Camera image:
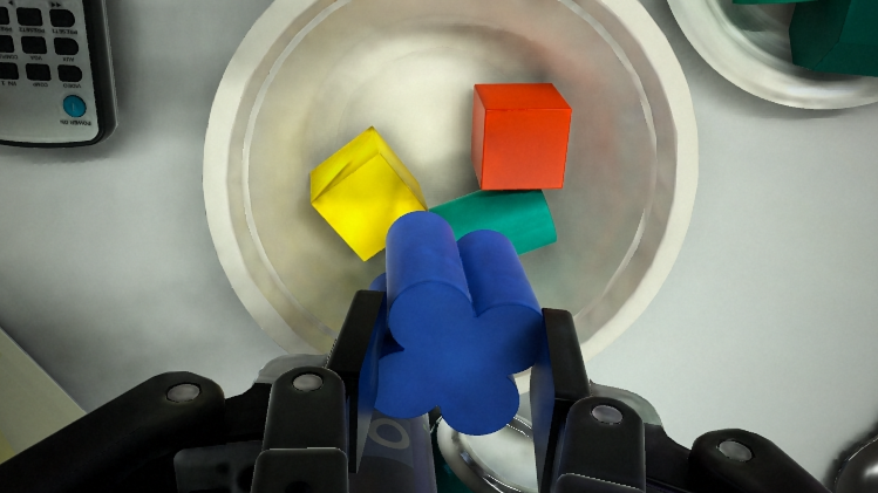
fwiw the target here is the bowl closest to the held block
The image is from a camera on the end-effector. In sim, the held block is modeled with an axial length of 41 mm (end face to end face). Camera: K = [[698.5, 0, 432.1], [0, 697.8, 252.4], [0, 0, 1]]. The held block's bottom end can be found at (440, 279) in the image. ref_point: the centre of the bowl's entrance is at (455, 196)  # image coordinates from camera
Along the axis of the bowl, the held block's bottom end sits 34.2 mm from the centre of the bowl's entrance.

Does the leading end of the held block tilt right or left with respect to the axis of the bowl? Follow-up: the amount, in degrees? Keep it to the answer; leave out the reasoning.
Right, 1°
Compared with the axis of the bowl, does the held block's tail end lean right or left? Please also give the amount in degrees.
Left, 1°
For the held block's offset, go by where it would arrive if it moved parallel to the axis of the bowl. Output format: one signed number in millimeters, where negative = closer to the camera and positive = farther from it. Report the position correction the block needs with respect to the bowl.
-10.3
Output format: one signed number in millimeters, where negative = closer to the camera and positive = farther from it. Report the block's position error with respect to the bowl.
10.3
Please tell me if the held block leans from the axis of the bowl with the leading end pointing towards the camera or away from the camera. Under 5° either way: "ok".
ok
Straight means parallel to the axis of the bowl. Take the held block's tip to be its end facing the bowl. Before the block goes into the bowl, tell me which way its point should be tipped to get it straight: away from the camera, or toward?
Away
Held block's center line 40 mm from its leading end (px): (454, 361)
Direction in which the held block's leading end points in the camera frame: [-0.07, -0.42, 0.91]
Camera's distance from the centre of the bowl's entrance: 21.8 cm
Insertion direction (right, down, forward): [-0.07, -0.38, 0.92]
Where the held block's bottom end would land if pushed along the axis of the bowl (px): (431, 235)
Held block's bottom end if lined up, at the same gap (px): (468, 235)
